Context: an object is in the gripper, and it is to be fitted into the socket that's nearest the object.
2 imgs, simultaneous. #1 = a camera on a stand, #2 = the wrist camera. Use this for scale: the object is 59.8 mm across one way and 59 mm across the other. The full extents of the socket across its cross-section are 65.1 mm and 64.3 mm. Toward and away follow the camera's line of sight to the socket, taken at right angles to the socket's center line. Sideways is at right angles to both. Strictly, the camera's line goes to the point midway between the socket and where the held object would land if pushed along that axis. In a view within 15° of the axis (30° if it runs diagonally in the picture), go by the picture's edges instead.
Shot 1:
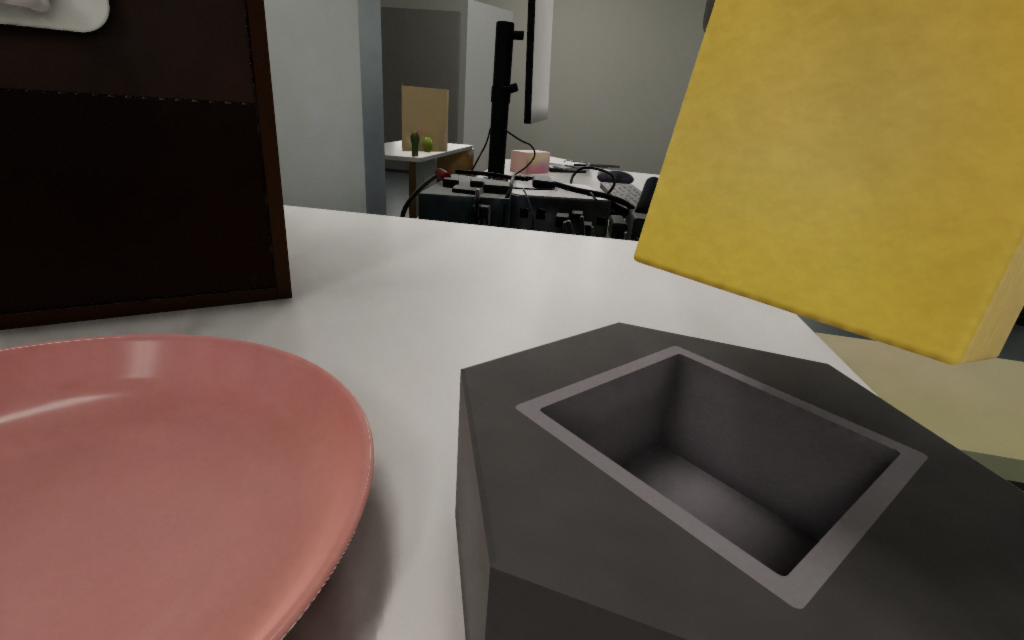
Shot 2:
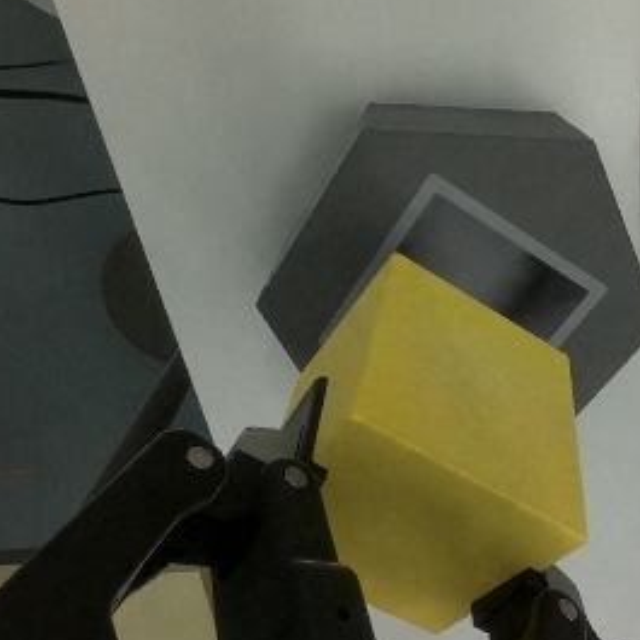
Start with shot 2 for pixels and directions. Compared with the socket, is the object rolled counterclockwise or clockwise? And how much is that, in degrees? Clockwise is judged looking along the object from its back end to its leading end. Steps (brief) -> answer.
Across its leading end, its midline runs from [342, 318] to [506, 410]
Matched to the socket, that would run from [342, 317] to [506, 411]
So it's rolled about 0°
=> 0 deg
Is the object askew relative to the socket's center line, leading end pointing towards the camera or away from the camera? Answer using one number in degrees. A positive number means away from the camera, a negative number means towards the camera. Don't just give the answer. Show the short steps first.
If it were straight, the object would be seen about 31° from end-on
It's seen about 42° from end-on
Its back end leans 42 - 31 = 11° away from the camera, so its leading end points towards the camera
=> -11
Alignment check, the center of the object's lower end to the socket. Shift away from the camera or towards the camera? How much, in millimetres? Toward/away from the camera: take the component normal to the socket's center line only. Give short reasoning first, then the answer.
Shot 2: leading end at [427, 366], socket at [460, 315]
Shot 1: leading end at [812, 309], socket at [715, 430]
Let g be the gap along the axis, d the offset away from shot 2's camera, and s the offset to the right in shot 2
s ≈ -12.8 mm
In shot 2 it looks 13.1 mm out along the axis: 0.45 g + 0.89 d + 0.06 s = 13.1
In shot 1 it looks 31.9 mm out along the axis: 0.87 g + 0.48 d - 0.16 s = 31.9
Solving: g = 35.7 mm, d = -2.5 mm
=> away, 2.5 mm
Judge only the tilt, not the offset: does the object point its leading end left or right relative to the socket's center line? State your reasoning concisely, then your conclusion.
Leading end at [427, 366]
50 mm back along its center line: [407, 503]
If it were straight, that would be at [436, 474]
The difference has a component of 34.1 px left
At about 4.18 px/mm, that's 34.1 / 4.18 = 8.2 mm
Its back end leans asin(8.2 / 50) = 9° that way, so its leading end points right
=> right
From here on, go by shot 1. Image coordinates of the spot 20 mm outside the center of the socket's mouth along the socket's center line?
[733, 361]
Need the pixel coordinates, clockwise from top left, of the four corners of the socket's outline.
[537, 409], [679, 353], [901, 452], [784, 578]
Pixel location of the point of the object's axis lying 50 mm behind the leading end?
[908, 75]
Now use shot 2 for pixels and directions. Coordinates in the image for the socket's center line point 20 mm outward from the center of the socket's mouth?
[465, 342]
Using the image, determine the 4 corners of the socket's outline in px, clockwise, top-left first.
[435, 191], [590, 291], [480, 420], [334, 338]
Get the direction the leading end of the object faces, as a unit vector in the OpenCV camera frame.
[0.14, -0.61, 0.78]
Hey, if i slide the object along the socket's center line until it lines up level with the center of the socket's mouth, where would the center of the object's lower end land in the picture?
[423, 314]
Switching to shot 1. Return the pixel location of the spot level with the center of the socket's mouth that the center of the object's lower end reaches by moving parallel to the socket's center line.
[770, 444]
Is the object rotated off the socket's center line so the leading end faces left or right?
left
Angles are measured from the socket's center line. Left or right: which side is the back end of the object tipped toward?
Right
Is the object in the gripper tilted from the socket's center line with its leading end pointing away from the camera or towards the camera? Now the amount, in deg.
towards, 13 deg
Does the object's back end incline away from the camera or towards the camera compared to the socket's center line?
away
